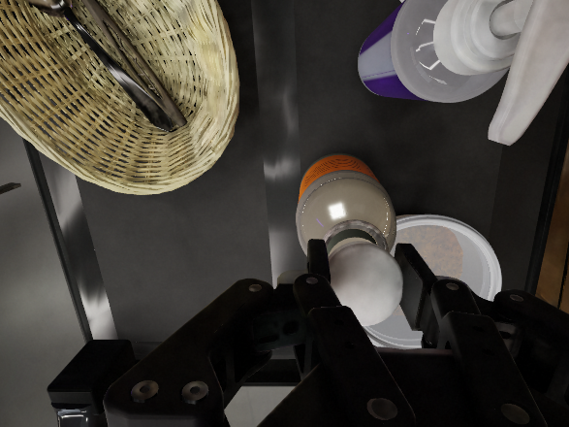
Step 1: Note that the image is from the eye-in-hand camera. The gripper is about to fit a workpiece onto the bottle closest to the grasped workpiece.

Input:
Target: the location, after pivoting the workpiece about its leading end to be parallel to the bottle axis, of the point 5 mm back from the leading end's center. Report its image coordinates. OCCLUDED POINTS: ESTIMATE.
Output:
(361, 286)
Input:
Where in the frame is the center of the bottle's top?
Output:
(354, 256)
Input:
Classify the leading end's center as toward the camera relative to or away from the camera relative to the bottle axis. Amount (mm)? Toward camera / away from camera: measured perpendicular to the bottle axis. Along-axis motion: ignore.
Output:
0.7 mm away
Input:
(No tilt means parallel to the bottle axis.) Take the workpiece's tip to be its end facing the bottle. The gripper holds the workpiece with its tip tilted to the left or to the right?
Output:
The tip is tilted to the left.
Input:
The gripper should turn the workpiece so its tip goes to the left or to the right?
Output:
So the tip goes to the right.
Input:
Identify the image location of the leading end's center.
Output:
(359, 281)
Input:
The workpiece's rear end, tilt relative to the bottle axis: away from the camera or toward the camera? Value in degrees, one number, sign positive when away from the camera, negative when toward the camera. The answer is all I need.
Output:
-15
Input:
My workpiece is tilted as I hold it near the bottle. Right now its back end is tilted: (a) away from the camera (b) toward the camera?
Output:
b
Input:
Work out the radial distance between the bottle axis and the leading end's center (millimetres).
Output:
0.8
